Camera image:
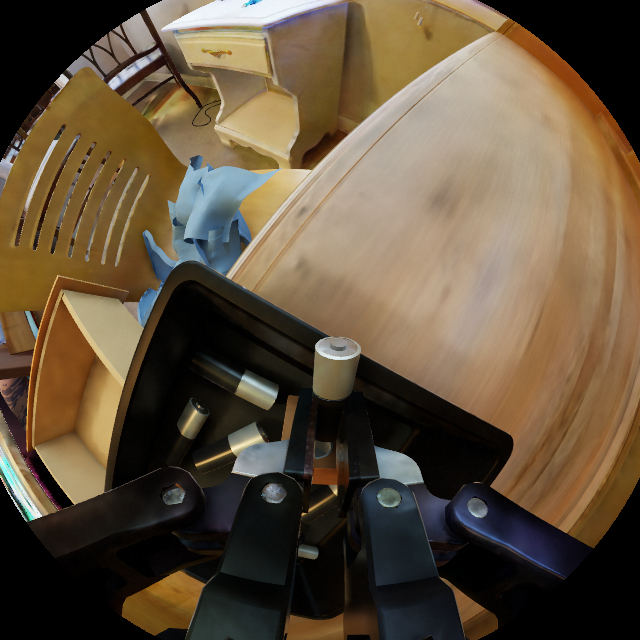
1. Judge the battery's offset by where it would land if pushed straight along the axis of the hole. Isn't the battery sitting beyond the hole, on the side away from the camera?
Yes
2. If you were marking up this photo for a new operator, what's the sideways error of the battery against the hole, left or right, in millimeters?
Right, 4.2 mm
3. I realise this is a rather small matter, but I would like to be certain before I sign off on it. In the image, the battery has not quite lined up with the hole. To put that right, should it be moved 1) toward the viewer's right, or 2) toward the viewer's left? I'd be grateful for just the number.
2
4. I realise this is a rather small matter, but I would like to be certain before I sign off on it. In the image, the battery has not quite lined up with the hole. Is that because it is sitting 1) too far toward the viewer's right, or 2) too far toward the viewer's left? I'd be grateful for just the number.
1
